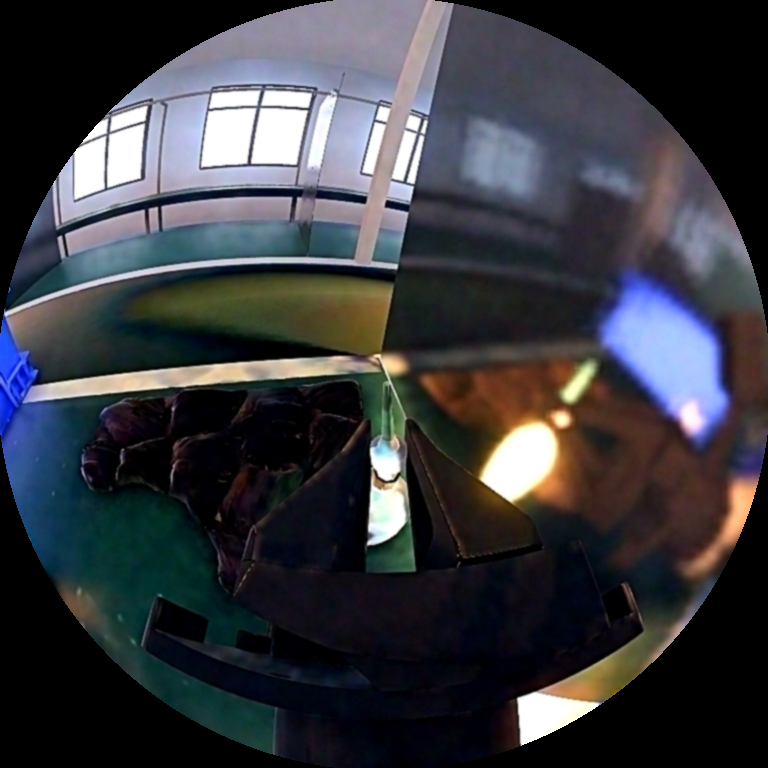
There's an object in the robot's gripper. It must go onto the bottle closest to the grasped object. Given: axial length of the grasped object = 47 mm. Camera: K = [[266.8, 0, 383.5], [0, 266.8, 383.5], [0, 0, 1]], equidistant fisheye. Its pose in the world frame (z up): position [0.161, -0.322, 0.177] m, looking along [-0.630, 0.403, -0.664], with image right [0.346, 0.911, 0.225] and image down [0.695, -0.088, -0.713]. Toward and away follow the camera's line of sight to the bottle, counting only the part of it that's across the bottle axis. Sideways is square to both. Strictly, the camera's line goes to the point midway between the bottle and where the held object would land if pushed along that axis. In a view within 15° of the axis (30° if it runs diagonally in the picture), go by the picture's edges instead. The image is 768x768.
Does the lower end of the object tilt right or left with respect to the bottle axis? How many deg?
Right, 13°
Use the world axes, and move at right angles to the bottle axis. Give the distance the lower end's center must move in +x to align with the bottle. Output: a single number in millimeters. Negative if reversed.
4.5
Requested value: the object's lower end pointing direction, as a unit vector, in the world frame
[0.08, 0.24, -0.97]
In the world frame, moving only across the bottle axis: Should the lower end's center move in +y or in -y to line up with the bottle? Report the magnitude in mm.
-y, 2.0 mm
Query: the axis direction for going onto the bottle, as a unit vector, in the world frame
[0.00, 0.00, -1.00]
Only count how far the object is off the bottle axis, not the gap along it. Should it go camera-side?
Yes.
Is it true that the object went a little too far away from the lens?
Yes
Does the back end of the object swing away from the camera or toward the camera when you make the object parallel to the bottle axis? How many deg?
Away, 6°
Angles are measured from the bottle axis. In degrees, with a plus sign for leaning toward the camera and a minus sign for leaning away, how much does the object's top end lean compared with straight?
+6°
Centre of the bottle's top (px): (387, 471)
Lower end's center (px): (388, 459)
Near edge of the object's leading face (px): (381, 474)
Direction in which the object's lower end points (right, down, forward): [0.03, 0.72, 0.69]
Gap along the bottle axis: 2.3 mm
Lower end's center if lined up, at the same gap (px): (388, 469)
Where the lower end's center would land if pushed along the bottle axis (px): (387, 462)
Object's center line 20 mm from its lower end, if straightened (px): (401, 433)
